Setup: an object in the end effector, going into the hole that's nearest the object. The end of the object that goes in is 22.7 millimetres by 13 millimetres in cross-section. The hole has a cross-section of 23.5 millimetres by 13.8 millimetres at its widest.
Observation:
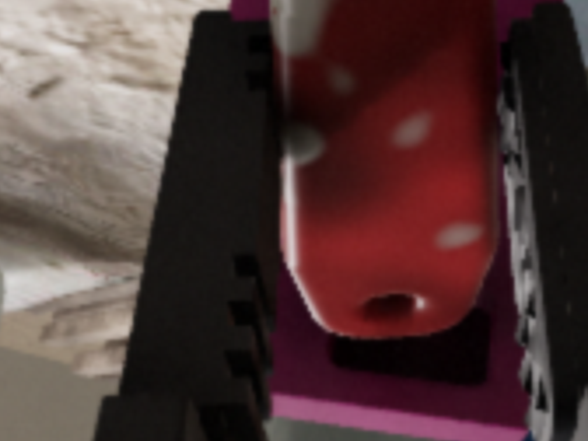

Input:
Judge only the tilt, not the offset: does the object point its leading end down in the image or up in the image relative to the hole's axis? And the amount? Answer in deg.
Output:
Down, 9°
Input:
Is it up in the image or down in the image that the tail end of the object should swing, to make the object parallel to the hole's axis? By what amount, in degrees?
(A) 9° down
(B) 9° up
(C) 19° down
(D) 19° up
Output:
A
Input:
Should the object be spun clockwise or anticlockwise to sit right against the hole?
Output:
clockwise
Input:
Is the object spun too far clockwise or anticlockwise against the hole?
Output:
anticlockwise
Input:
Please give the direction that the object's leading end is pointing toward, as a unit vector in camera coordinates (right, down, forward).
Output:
[0.00, 0.60, 0.80]
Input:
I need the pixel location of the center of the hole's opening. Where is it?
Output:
[412, 327]
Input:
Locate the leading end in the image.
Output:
[391, 297]
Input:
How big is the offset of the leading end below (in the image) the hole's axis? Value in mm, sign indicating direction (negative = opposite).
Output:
-3.2
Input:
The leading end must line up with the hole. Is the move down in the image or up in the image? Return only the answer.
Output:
Down
